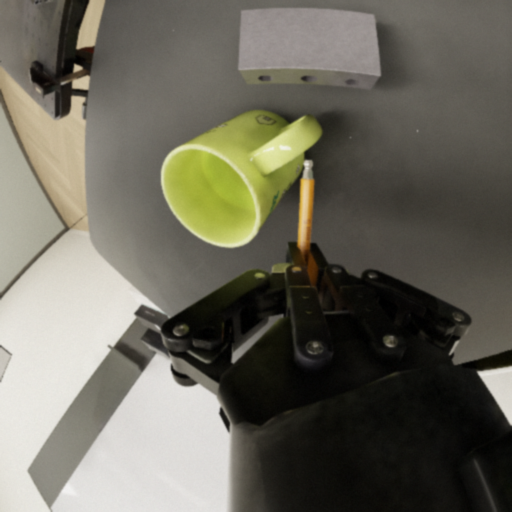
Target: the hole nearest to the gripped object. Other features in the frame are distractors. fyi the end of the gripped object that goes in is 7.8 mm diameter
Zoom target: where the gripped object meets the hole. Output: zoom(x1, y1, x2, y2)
zoom(190, 40, 390, 240)
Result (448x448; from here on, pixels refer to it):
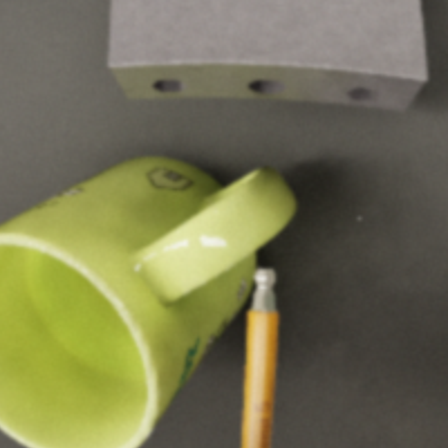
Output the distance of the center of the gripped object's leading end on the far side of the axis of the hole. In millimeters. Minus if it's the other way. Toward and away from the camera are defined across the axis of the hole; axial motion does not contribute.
-1.5
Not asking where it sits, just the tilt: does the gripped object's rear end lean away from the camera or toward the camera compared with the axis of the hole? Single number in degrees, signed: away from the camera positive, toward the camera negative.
6
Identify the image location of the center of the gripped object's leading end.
[265, 268]
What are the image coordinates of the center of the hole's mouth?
[267, 87]
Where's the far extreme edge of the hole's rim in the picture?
[267, 93]
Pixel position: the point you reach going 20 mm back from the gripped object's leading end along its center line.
[262, 345]
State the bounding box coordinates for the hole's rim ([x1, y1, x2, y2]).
[248, 79, 286, 93]
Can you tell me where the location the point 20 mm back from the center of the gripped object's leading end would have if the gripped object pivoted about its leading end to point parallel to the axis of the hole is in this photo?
[262, 345]
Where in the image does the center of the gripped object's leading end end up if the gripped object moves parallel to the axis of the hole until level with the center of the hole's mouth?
[267, 84]
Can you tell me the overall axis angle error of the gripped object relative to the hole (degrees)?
6°
